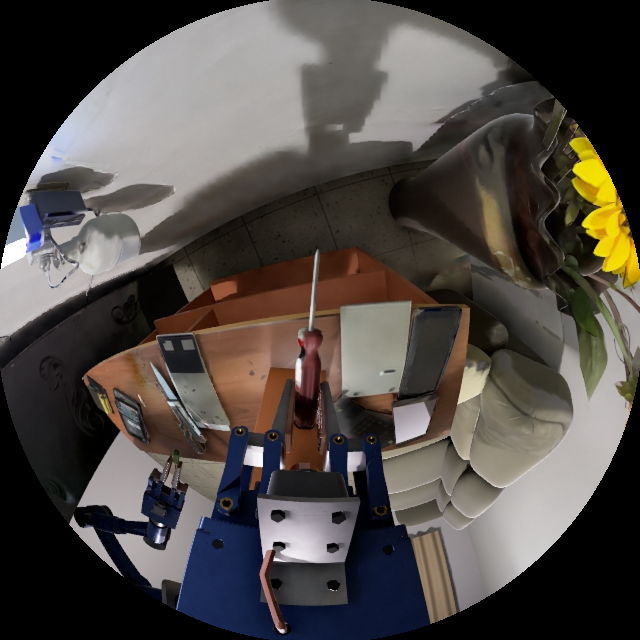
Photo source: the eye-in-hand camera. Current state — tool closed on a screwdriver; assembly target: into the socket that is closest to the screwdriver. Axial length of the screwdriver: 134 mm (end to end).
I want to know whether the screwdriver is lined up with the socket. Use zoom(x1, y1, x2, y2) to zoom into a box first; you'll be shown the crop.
zoom(230, 320, 360, 450)
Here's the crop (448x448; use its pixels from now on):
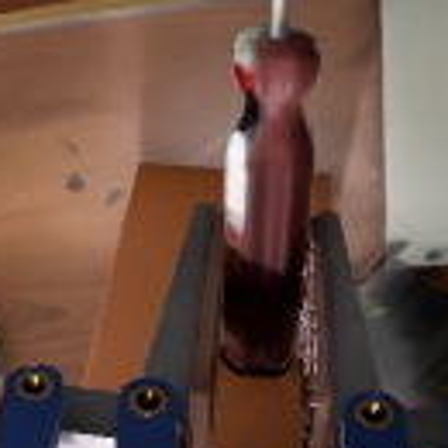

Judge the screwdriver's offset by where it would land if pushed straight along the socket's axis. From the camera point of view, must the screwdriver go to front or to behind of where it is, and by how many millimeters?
To behind, 4 mm

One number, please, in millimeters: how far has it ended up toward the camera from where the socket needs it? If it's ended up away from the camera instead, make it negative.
+4 mm

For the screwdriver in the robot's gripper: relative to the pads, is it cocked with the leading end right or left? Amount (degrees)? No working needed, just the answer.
0°

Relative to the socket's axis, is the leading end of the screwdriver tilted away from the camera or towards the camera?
towards

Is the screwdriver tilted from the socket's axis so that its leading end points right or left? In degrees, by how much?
1° left

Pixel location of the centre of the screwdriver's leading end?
[259, 344]

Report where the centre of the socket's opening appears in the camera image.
[261, 343]

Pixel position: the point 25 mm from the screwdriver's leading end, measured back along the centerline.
[264, 269]

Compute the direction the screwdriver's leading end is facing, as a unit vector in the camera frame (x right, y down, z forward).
[-0.08, 0.93, 0.35]

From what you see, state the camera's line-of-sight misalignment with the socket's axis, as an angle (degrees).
39

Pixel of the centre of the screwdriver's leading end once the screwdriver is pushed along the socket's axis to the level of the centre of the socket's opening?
[258, 355]

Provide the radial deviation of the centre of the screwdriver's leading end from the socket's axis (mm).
4
